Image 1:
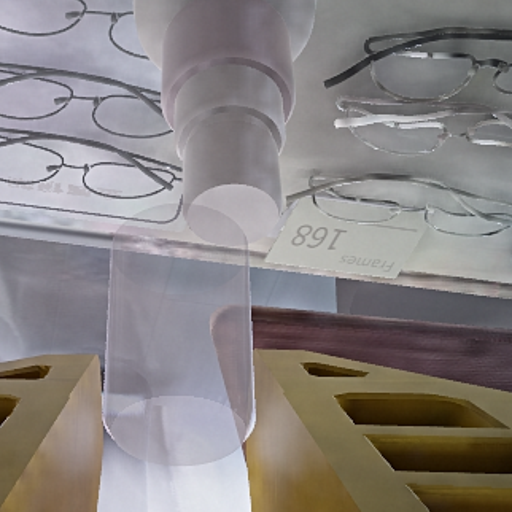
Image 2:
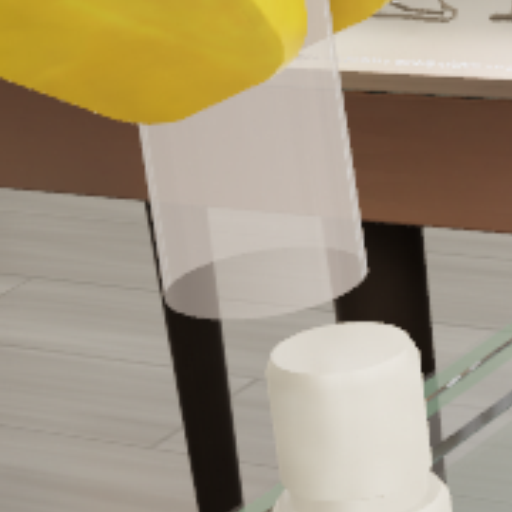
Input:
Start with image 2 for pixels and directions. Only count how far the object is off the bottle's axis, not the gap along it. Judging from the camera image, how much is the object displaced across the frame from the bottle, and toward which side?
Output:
5.3 mm toward the left

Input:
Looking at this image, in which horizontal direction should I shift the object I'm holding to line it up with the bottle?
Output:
To the right.

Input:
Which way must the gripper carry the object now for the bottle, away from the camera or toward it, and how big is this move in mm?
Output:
Away from the camera, 4.8 mm.
